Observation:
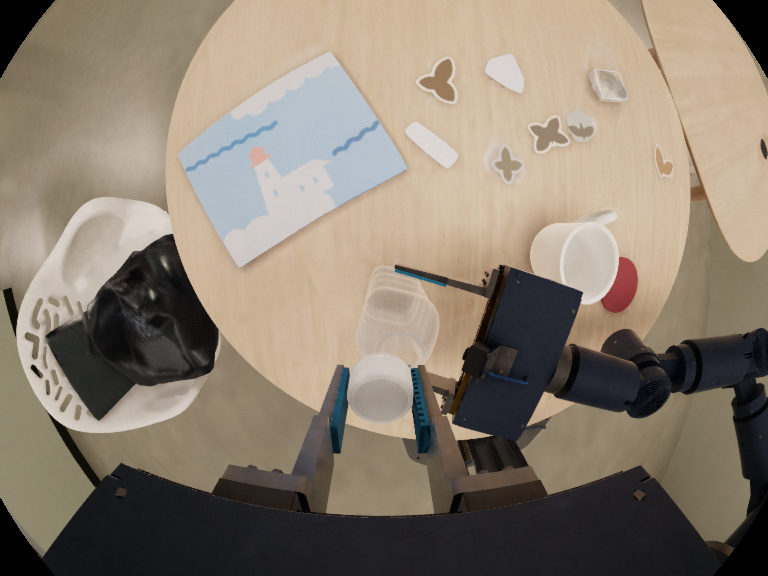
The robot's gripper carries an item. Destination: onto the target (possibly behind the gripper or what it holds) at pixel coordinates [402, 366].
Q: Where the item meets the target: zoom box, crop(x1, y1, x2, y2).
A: crop(280, 300, 430, 450)
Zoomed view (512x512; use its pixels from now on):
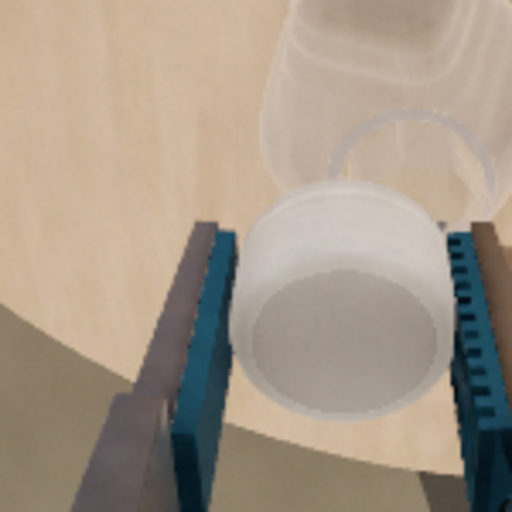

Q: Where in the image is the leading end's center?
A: [344, 261]

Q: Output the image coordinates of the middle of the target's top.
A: [417, 226]

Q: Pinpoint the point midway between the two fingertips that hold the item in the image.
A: [343, 272]

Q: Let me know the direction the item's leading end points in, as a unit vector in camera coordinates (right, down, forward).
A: [-0.01, -0.29, 0.96]

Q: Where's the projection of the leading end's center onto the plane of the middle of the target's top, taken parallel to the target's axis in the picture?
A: [345, 203]

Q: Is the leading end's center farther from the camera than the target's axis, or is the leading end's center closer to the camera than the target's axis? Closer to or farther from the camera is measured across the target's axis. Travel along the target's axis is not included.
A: Closer

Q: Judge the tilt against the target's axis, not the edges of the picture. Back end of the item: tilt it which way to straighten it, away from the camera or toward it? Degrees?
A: Toward the camera, 4°
